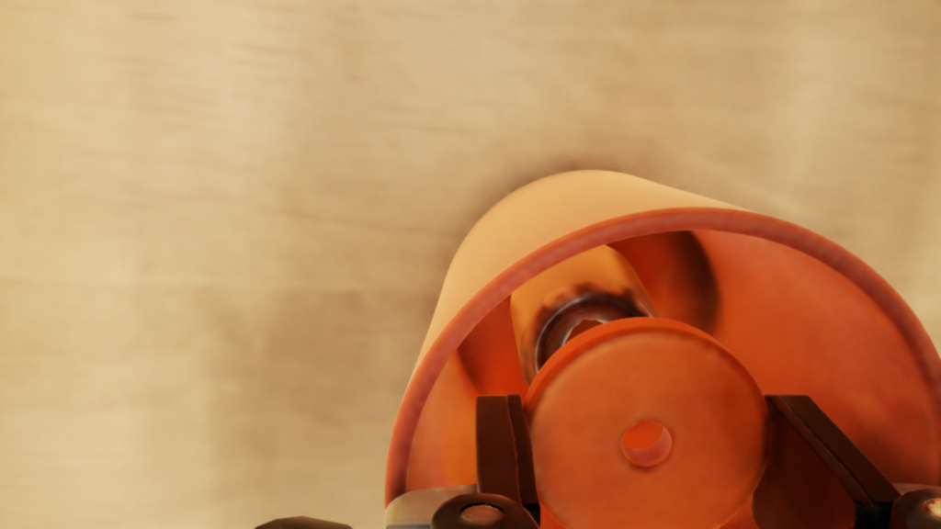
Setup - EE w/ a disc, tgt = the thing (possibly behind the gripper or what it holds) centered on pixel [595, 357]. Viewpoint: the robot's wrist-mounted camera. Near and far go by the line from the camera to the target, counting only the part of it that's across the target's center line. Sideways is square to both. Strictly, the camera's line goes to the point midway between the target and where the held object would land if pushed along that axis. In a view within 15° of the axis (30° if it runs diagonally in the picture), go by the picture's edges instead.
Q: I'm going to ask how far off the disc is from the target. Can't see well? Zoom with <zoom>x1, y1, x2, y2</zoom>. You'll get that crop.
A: <zoom>510, 119, 920, 529</zoom>
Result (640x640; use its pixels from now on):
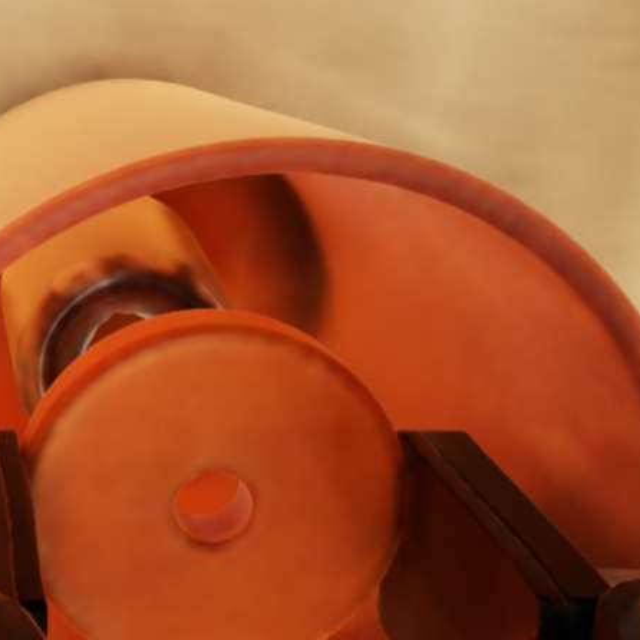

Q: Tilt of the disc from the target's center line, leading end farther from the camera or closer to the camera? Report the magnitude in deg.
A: 1° farther

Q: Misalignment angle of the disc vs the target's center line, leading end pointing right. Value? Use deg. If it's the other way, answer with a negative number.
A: -1

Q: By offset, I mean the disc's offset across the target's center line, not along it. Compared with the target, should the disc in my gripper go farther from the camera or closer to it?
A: It should go closer to the camera.

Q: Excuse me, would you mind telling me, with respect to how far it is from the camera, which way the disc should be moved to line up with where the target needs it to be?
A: Nearer the camera

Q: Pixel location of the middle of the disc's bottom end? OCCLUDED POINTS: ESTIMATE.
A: (200, 478)

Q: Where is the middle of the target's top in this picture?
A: (133, 372)

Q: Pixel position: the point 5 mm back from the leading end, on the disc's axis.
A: (210, 498)

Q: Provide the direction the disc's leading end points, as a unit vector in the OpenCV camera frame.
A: [-0.04, -0.25, 0.97]

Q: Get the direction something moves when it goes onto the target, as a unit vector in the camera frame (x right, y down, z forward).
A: [-0.03, -0.27, 0.96]

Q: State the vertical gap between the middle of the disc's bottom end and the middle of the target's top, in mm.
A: 27.3

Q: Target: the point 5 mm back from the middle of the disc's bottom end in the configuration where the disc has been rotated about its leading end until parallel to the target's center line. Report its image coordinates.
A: (210, 500)

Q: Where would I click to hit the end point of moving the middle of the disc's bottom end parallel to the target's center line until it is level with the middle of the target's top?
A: (158, 380)

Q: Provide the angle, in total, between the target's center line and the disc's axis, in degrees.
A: 2
